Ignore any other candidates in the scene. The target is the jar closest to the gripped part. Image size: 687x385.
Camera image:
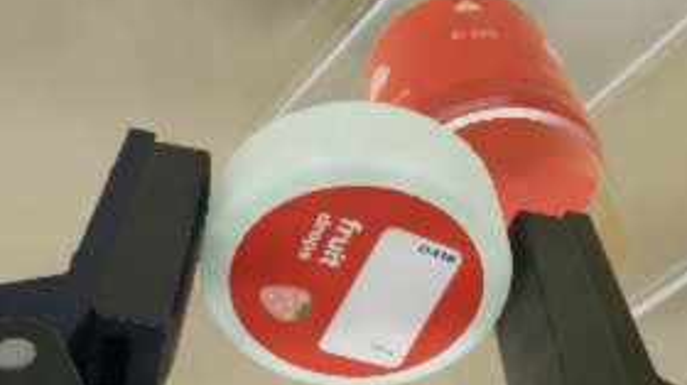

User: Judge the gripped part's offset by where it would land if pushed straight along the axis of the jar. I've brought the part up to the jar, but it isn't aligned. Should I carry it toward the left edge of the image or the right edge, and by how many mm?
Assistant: The right edge, 29.2 mm
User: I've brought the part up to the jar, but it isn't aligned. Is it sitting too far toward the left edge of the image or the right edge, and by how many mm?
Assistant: The left edge, 29.2 mm
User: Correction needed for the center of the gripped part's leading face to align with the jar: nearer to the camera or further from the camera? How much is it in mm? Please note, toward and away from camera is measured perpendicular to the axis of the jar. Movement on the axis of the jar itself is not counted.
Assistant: further, 17.0 mm
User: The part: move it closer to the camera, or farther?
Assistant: Farther
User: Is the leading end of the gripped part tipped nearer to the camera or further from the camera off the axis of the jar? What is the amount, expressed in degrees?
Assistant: further, 1°
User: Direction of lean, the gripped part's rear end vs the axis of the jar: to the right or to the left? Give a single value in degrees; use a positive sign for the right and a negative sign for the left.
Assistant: 0
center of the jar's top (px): (509, 259)
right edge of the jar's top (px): (631, 242)
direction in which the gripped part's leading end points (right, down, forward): [0.03, -0.58, 0.81]
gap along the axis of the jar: 3.1 mm
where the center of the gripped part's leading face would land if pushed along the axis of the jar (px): (352, 217)
